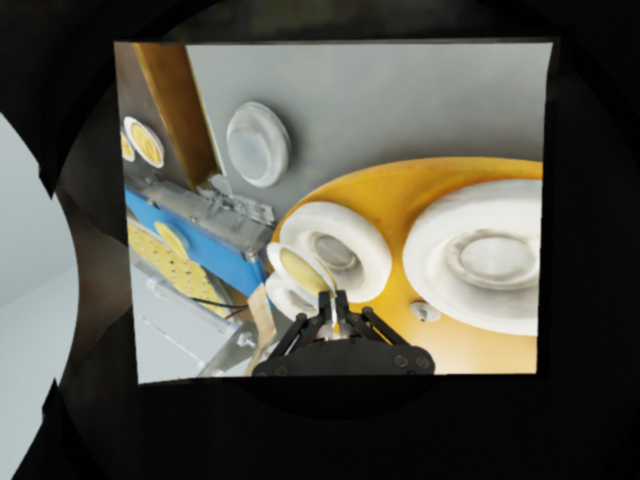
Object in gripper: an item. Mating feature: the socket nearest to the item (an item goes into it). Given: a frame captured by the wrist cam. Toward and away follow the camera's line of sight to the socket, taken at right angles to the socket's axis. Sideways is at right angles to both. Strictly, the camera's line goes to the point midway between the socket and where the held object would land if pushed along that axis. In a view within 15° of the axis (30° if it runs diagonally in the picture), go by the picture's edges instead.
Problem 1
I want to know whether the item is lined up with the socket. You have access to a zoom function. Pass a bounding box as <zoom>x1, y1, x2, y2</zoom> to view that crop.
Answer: <zoom>250, 190, 400, 340</zoom>
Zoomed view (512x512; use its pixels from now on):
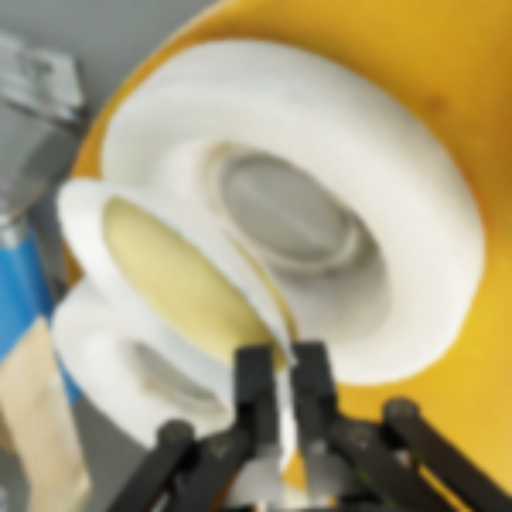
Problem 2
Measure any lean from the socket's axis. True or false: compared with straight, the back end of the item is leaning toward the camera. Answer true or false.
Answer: false
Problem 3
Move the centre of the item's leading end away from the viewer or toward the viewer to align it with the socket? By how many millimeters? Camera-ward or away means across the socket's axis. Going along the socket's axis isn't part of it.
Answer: Away, 1.6 mm
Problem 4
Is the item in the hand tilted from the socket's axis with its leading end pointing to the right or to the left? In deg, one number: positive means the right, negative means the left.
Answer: 5
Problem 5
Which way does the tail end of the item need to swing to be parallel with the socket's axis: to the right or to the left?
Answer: Right
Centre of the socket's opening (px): (264, 251)
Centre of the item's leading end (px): (209, 262)
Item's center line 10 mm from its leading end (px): (183, 290)
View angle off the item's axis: 67 deg
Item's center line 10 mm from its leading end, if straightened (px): (187, 290)
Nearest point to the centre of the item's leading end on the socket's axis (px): (237, 288)
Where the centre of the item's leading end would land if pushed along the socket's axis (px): (236, 226)
